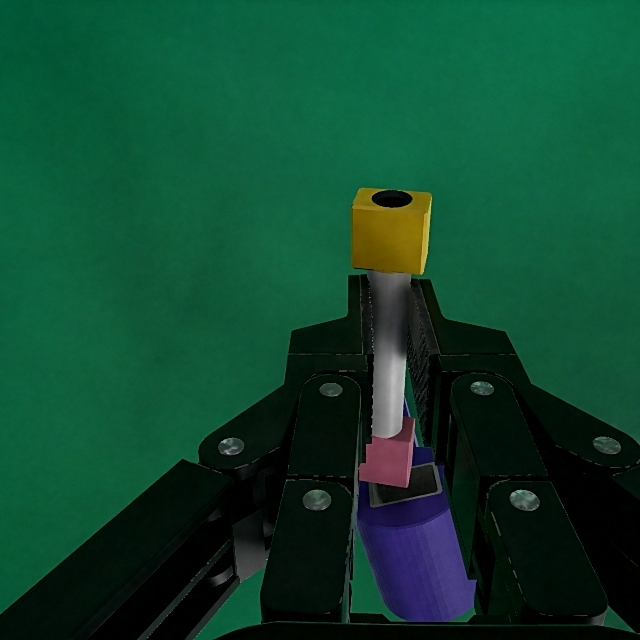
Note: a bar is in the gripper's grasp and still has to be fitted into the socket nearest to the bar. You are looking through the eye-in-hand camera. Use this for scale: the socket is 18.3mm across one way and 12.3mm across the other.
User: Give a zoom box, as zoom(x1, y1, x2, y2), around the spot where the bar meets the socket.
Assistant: zoom(270, 280, 520, 530)
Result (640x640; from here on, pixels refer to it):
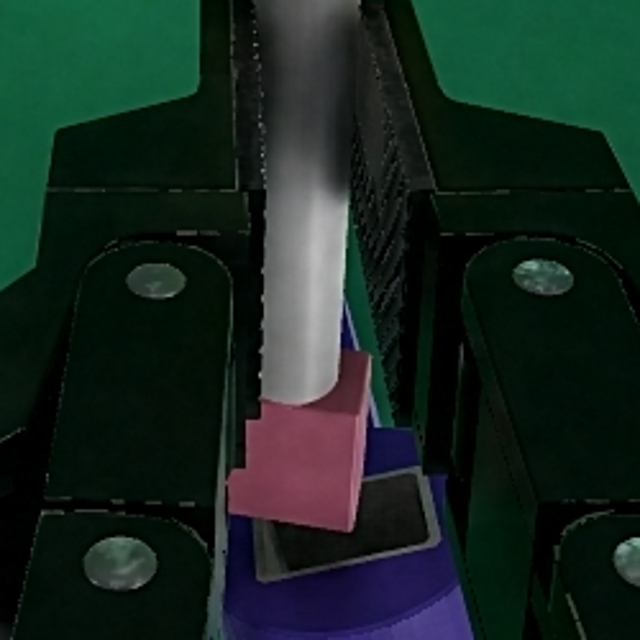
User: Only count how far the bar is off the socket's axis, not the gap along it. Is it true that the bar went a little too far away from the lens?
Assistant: No
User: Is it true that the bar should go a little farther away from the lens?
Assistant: Yes
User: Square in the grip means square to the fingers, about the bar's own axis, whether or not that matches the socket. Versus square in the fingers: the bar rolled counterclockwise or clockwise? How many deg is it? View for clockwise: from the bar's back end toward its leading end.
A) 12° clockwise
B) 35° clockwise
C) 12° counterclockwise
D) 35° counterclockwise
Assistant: A
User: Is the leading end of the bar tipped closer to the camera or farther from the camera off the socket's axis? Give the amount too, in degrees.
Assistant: farther, 11°
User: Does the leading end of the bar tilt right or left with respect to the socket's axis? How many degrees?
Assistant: left, 14°
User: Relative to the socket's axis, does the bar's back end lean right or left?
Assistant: right
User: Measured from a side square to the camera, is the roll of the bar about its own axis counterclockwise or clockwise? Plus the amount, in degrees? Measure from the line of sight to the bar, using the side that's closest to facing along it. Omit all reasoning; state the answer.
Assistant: clockwise, 7°
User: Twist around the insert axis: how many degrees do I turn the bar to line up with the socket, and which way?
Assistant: 14°, counterclockwise
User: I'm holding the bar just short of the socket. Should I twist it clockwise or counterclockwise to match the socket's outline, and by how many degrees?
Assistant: Counterclockwise, 14 degrees.
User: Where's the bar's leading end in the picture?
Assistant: (285, 490)
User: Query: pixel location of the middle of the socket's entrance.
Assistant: (343, 522)
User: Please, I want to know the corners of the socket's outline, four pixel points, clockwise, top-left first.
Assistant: (261, 504), (415, 470), (430, 542), (267, 577)
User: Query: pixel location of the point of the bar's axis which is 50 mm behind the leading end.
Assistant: (299, 120)
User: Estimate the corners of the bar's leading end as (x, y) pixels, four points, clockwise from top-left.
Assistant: (222, 446), (363, 468), (352, 536), (205, 512)
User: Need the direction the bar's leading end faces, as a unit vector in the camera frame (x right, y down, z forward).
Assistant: [0.02, 0.82, 0.57]
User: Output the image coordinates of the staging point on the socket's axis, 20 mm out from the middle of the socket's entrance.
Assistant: (300, 381)
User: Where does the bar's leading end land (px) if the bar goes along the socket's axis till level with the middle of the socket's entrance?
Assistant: (301, 542)
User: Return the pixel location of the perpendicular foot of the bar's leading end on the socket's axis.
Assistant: (327, 470)
